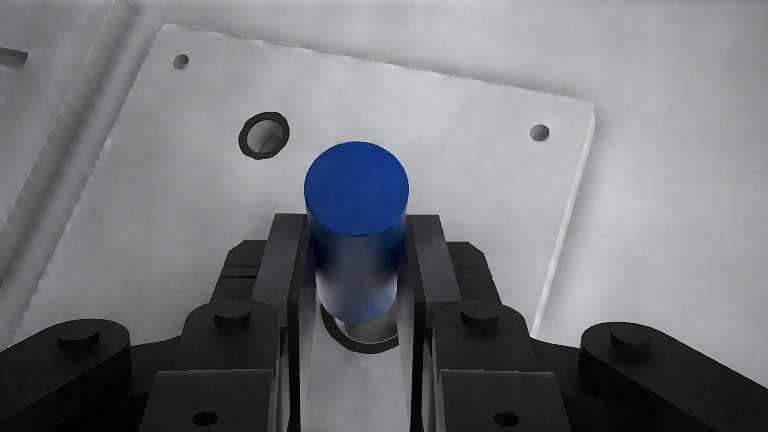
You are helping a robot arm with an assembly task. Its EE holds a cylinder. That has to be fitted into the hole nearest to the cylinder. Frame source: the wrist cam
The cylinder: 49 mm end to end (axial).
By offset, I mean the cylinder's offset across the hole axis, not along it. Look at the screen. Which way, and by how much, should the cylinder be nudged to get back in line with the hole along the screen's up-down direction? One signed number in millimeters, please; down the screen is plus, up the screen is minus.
+2 mm

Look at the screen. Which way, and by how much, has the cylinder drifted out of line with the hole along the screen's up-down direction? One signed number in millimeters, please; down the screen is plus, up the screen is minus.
-2 mm

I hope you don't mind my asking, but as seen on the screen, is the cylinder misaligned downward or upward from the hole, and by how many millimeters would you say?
Upward, 2 mm

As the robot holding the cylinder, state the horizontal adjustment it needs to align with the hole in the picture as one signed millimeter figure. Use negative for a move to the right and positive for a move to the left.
-2 mm

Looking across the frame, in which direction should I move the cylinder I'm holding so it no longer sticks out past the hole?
To the right.

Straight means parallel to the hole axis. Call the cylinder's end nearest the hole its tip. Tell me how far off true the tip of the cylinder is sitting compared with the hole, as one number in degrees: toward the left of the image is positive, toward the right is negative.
13°
